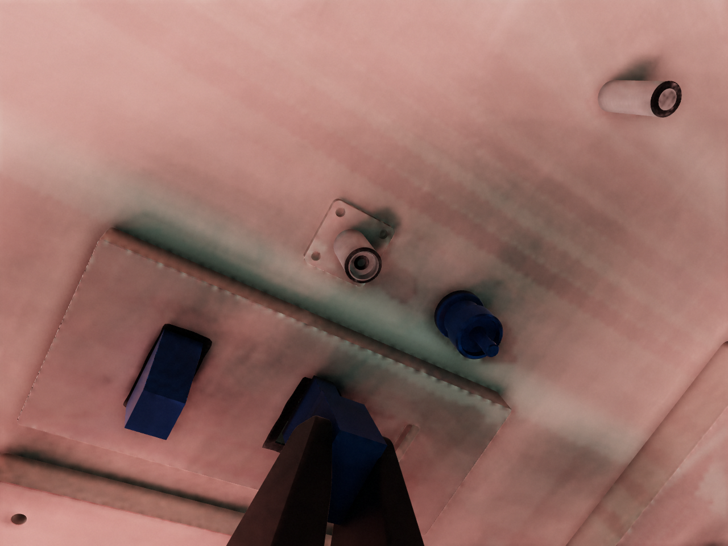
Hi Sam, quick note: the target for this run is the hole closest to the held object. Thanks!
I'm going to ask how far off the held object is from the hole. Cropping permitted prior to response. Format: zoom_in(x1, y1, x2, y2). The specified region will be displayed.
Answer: zoom_in(200, 330, 390, 520)
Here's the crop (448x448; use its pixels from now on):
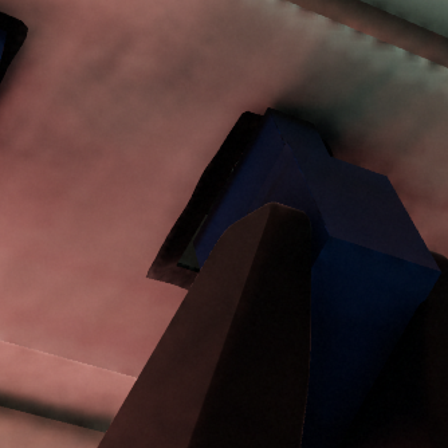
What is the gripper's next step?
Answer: Tilt the held object's rear end 5.0 deg to the left, pivoting on its leading end. Shift the held object 1.9 mm to the left and 3.7 mm away from the viewer. Then guide it straight in.
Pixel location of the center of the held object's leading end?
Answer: [265, 187]
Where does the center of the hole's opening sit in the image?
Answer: [253, 213]
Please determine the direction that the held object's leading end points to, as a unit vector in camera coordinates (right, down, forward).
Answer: [-0.30, -0.30, 0.90]
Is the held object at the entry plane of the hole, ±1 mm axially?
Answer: Yes
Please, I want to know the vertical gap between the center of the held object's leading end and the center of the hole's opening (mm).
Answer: 1.0 mm
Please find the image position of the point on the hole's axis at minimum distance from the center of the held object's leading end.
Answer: [254, 218]
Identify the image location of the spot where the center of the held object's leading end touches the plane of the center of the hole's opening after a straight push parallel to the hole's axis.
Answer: [264, 182]
